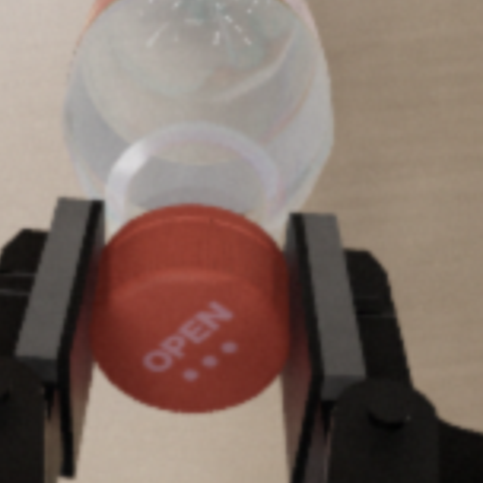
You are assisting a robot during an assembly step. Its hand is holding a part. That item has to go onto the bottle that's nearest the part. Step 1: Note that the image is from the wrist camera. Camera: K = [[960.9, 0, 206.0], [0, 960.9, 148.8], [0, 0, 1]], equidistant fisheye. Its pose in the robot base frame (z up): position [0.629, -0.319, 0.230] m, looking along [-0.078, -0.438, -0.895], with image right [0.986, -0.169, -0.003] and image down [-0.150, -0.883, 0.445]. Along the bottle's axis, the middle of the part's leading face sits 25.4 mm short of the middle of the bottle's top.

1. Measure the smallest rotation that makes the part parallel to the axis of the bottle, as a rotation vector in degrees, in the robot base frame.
[-6, 2, 0]

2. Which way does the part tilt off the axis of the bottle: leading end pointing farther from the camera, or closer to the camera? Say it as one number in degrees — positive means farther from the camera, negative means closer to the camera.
-6

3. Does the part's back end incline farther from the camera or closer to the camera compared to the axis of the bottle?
farther

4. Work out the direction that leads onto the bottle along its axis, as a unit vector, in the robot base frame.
[0.00, 0.00, -1.00]

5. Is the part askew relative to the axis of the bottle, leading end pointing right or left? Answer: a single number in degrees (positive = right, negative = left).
1

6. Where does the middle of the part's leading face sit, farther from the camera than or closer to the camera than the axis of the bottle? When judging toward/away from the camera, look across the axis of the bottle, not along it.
closer

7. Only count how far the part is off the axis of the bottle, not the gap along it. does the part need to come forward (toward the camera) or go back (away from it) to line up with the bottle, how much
back, 1.9 mm

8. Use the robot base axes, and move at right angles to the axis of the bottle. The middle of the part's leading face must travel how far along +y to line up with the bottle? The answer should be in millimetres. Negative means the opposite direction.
-1.9
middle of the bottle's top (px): (195, 208)
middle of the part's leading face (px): (192, 281)
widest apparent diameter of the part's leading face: 192 px
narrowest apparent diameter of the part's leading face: 146 px
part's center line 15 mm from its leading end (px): (189, 351)
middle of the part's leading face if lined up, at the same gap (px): (193, 291)
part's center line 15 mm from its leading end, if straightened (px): (191, 342)
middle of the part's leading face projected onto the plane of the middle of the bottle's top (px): (195, 198)
